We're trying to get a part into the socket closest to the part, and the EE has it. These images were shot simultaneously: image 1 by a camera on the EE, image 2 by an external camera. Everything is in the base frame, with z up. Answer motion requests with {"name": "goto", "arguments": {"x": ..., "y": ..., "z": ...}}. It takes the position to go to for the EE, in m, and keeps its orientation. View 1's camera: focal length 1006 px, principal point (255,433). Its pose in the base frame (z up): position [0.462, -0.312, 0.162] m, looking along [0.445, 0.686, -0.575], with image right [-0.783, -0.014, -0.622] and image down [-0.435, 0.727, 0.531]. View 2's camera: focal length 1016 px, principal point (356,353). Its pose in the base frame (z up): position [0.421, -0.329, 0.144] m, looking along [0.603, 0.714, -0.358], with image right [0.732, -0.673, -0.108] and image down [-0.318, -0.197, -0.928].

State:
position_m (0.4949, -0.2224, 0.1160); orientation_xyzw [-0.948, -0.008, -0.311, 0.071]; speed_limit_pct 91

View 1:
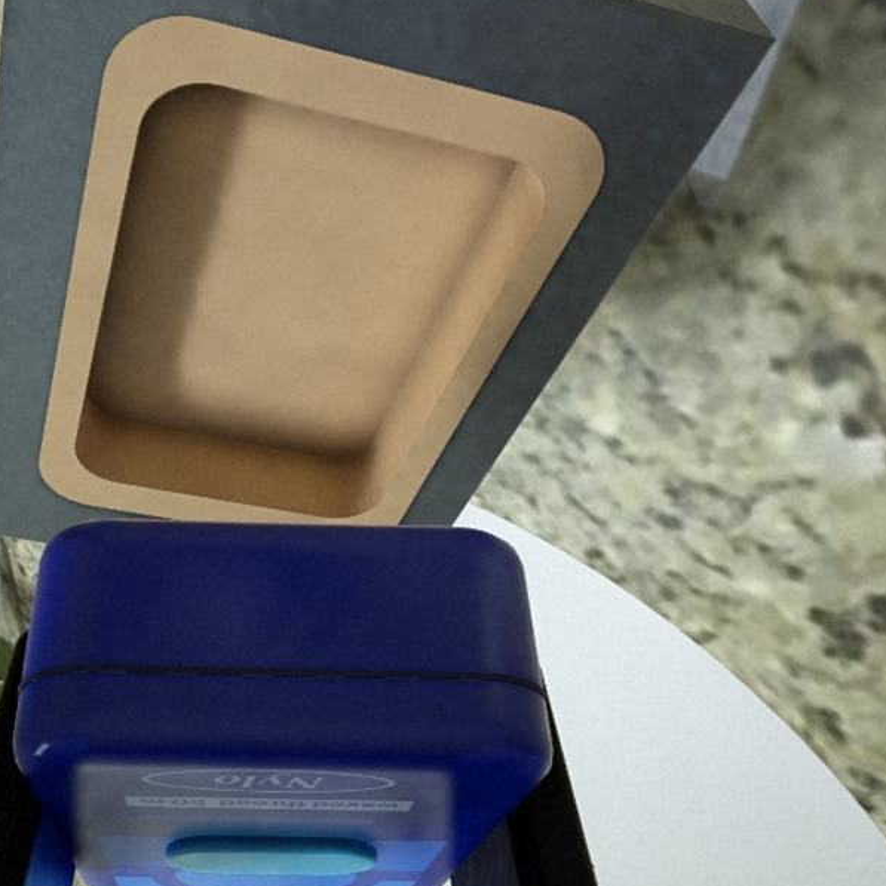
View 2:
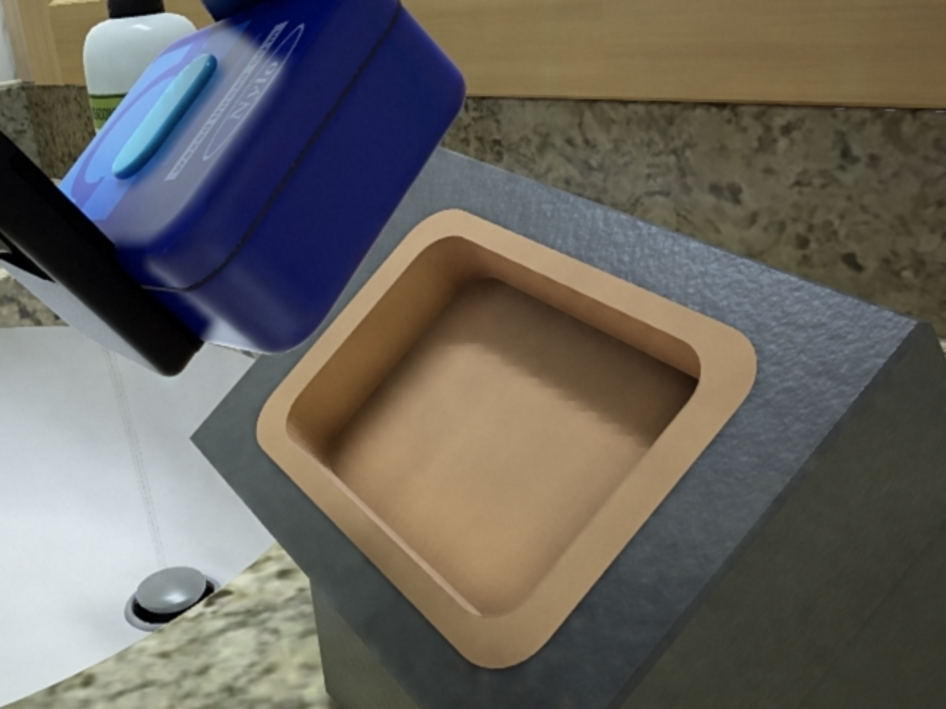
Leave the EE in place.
{"name": "goto", "arguments": {"x": 0.4949, "y": -0.2224, "z": 0.1160}}
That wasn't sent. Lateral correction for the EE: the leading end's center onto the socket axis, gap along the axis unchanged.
{"name": "goto", "arguments": {"x": 0.4934, "y": -0.2289, "z": 0.1153}}
